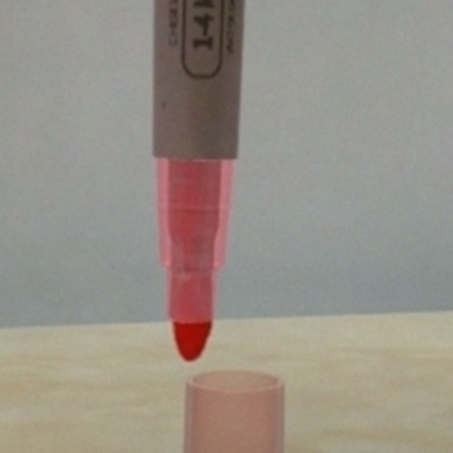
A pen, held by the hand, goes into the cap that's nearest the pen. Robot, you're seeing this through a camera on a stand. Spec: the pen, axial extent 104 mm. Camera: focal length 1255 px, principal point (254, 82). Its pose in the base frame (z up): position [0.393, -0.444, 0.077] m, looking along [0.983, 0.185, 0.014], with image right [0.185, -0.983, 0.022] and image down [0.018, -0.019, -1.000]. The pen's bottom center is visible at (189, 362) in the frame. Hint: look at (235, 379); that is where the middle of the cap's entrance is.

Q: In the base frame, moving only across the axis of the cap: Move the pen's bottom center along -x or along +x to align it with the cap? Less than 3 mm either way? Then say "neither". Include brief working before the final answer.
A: Move right ≈ 5.9 mm, along [0.21, -0.98, 0.00]
Move farther from the camera ≈ -2.2 mm, along [0.98, 0.21, 0.00]
x: 5.9 × 0.21 + -2.2 × 0.98 = -0.9 mm
Answer: neither
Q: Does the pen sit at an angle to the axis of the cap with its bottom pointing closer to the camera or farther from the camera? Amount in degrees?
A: 0°
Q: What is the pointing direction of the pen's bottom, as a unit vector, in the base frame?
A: [0.01, 0.01, -1.00]
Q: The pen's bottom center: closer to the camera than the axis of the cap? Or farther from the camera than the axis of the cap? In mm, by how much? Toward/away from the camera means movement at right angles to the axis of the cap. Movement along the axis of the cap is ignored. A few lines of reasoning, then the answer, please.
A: Bottom at (189, 362), cap at (235, 379)
Gap along the axis ≈ 1.7 mm
Pushed straight in, it lands at (189, 375)
Its miss has a component of 3.8 px farther from the camera
Scale that way ≈ 1.74 px/mm
Offset = 3.8 / 1.74 = 2.2 mm
Answer: Farther, 2.2 mm
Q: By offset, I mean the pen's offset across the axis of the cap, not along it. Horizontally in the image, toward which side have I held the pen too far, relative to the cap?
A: The left.
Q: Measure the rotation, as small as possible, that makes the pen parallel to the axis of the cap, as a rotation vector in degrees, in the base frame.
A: [0, 0, 0]
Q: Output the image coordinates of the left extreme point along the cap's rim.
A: (192, 379)
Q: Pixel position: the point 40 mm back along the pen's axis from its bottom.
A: (198, 50)
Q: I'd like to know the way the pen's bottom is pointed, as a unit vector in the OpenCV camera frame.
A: [-0.03, 1.00, -0.01]
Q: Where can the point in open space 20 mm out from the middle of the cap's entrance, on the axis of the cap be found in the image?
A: (238, 222)
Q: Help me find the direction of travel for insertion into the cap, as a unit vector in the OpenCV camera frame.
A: [-0.02, 1.00, -0.01]
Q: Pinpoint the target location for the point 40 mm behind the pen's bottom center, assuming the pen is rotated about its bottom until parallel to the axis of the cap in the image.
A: (196, 50)
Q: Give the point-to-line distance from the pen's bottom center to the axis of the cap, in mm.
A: 6.3 mm
